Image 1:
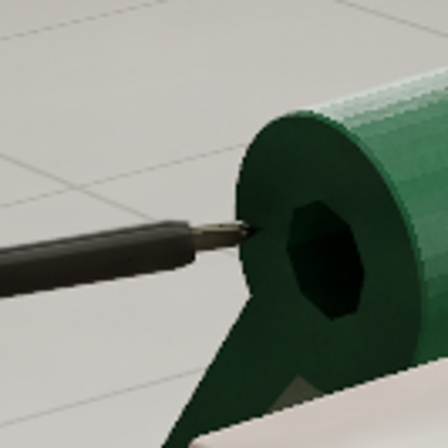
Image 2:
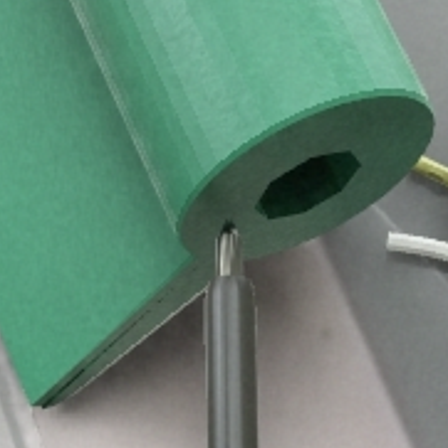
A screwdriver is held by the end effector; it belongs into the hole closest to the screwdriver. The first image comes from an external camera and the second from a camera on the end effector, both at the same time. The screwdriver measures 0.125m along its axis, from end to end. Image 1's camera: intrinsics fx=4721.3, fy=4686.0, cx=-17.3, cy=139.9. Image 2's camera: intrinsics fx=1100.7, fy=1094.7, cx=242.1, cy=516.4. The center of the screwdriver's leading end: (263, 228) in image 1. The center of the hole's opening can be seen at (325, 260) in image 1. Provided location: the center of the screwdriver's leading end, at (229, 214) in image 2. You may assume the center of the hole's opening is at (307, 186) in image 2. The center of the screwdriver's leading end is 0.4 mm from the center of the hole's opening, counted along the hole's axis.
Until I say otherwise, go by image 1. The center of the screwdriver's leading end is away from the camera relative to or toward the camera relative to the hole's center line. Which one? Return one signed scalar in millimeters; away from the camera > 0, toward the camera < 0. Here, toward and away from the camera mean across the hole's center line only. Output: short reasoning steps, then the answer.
Image 1: leading end at (263, 228), hole at (325, 260)
Image 2: leading end at (229, 214), hole at (307, 186)
Let g be the gap along the axis, d the offset away from image 1's camera, and s the offset downward in image 1
s ≈ -5.1 mm
In image 1 it looks 5.1 mm out along the axis: 0.82 g + 0.57 d = 5.1
In image 2 it looks -9.1 mm across the axis (right is positive): -0.99 d + 0.12 s = -9.1
Solving: g = 0.3 mm, d = 8.6 mm
Final answer: 8.6
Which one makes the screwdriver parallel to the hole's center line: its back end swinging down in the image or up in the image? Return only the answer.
down
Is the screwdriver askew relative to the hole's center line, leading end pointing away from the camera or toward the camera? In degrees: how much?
toward, 21 degrees
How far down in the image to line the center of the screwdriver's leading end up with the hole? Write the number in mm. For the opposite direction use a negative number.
5.1
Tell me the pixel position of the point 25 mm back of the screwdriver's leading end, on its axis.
(31, 266)
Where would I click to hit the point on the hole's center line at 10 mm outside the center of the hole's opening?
(248, 284)
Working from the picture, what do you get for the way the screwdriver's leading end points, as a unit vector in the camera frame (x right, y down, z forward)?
[0.97, -0.16, 0.17]
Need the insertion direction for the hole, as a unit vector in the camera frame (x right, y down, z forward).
[0.82, -0.24, 0.51]
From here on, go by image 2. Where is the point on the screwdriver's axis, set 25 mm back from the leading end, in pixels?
(232, 433)
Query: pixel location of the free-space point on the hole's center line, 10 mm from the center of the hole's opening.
(344, 262)
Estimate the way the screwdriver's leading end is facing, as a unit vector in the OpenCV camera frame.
[-0.02, -0.98, 0.17]
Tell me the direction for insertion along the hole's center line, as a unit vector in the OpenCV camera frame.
[-0.40, -0.90, 0.16]
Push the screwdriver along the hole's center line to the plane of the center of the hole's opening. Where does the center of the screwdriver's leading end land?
(227, 212)
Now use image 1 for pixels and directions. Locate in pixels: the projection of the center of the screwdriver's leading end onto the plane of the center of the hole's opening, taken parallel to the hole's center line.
(266, 227)
